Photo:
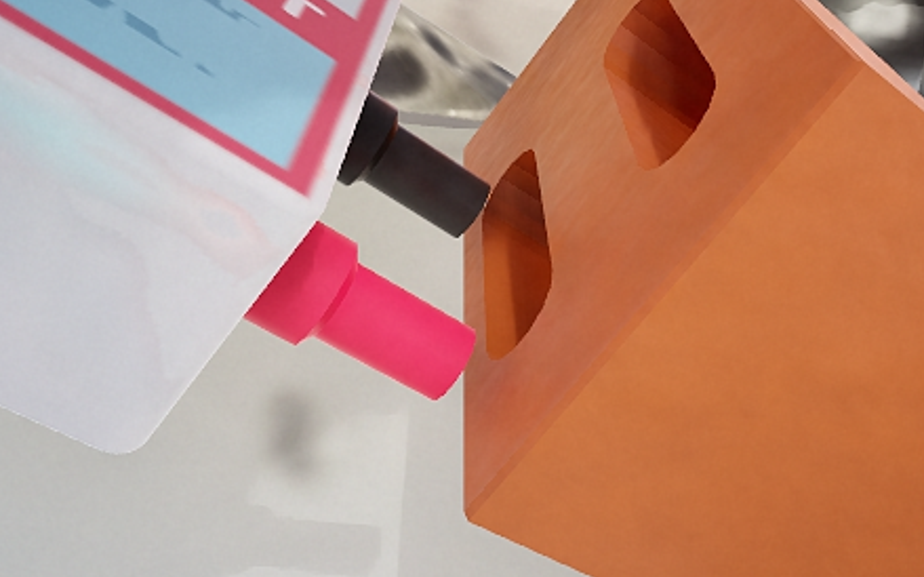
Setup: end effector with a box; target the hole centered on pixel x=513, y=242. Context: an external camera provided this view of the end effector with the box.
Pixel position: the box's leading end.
(462, 278)

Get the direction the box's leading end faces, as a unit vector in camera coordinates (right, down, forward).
[0.76, 0.51, 0.41]

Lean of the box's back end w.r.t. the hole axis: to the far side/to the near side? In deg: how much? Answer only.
Far side, 1°

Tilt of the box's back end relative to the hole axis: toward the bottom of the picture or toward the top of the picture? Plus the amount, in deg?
Up, 1°

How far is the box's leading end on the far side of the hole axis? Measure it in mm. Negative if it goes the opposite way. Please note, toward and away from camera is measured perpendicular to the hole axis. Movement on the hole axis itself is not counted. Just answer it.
-6.7

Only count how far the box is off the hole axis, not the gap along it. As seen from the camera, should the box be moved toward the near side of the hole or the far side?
far

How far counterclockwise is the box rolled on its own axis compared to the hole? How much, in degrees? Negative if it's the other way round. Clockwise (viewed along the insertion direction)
-5
